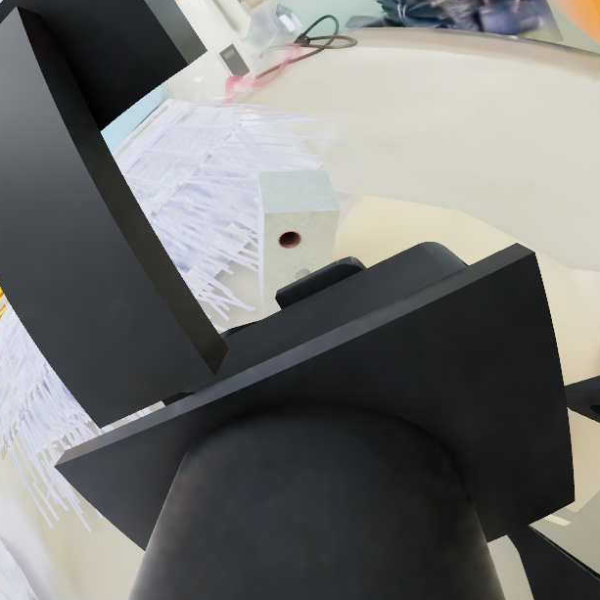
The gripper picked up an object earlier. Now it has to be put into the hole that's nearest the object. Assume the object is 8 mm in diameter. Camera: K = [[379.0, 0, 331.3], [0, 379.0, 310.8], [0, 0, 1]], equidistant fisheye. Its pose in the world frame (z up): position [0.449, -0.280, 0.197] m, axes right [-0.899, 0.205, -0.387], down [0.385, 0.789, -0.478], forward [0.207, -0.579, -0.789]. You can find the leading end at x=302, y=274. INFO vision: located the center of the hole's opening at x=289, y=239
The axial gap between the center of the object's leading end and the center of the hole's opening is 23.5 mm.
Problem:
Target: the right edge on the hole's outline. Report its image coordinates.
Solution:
x=300, y=237
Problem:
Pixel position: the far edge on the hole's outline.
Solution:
x=291, y=247
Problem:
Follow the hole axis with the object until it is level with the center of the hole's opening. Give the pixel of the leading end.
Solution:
x=295, y=241
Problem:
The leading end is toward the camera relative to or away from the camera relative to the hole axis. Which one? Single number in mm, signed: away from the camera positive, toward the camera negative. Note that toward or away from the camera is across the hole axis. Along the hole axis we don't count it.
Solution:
2.0
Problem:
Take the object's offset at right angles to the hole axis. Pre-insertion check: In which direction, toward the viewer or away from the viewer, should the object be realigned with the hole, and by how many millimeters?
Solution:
Toward the viewer, 2.0 mm
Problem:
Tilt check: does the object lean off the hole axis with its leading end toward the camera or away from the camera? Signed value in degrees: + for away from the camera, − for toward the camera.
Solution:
2
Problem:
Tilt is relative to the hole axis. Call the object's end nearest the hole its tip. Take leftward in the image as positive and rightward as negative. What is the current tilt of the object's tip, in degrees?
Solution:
13°
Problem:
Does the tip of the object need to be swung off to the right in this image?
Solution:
Yes.
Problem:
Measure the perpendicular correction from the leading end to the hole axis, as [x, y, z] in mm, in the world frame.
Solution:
[1.8, 0.0, 2.7]
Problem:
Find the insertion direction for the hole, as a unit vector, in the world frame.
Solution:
[0.00, -1.00, 0.00]
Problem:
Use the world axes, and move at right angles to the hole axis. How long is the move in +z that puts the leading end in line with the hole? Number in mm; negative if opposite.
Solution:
2.7
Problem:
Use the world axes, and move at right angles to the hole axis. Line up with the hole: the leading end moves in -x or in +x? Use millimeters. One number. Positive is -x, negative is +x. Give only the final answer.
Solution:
-1.8
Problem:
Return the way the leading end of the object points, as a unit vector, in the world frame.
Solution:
[0.22, -0.97, 0.05]
